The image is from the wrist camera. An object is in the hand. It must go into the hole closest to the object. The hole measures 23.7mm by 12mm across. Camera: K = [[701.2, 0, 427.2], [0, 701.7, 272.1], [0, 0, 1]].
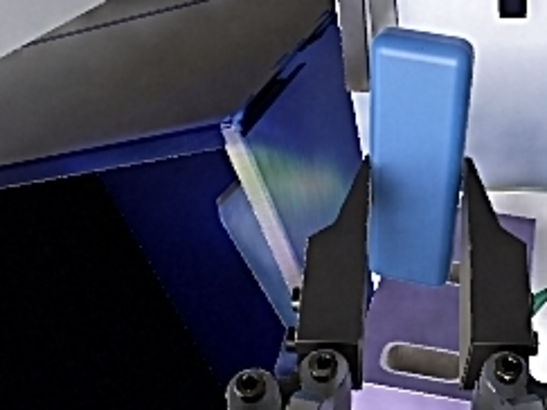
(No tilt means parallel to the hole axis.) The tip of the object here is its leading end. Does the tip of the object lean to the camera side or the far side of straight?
It leans to the far side, by 2°.
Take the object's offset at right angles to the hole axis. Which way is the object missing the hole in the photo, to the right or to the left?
It's missing it to the left.
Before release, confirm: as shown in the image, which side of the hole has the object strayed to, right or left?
Left
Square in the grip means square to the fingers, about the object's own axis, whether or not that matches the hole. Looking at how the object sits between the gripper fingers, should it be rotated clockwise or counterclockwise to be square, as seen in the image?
Counterclockwise
